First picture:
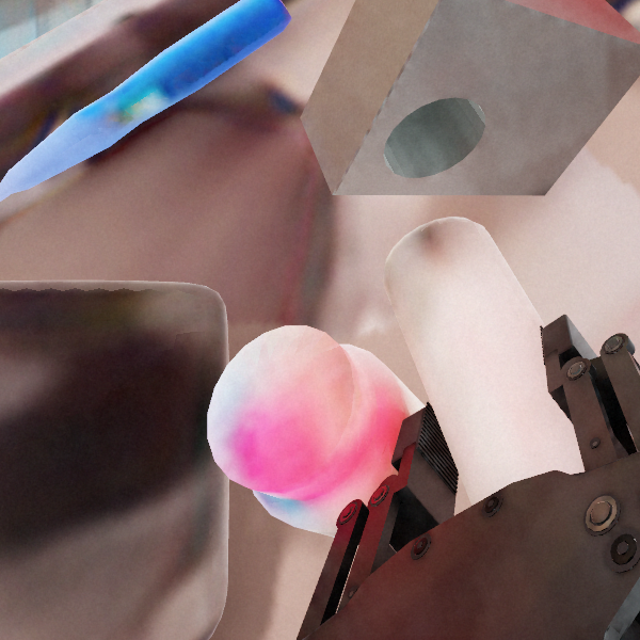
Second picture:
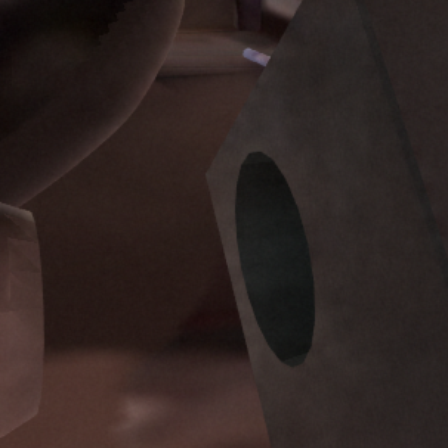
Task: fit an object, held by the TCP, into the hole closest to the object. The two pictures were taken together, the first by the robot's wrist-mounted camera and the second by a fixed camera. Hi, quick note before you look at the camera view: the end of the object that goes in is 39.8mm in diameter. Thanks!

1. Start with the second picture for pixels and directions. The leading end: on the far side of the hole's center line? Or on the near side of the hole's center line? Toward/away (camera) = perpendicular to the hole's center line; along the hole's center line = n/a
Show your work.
The second picture: leading end at (30, 311), hole at (270, 258)
The first picture: leading end at (434, 253), hole at (436, 139)
Let g be the gap along the axis, d the offset away from the second picture's camera, and s the offset downward in the second picture
s ≈ -0.3 mm
In the second picture it looks 39.0 mm out along the axis: 0.96 g + 0.29 d = 39.0
In the first picture it looks -20.9 mm across the axis (right is positive): -0.88 d + 0.48 s = -20.9
Solving: g = 33.5 mm, d = 23.6 mm
Answer: Far side

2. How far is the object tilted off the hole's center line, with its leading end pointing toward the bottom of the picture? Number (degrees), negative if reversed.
6

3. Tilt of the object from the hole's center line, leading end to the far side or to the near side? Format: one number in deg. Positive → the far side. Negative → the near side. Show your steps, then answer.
If it were straight, the object would be seen about 89° from end-on
It's seen about 85° from end-on
Its tail end leans 89 - 85 = 4° to the near side, so its leading end points to the far side
Answer: 4

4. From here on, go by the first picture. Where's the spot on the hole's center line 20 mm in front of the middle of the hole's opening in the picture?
(460, 179)

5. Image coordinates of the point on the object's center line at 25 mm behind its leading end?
(463, 312)

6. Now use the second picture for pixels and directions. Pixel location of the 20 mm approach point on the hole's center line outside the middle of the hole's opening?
(143, 287)

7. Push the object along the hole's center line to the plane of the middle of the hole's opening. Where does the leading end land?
(235, 264)

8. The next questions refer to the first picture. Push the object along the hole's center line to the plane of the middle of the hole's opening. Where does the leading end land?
(398, 183)
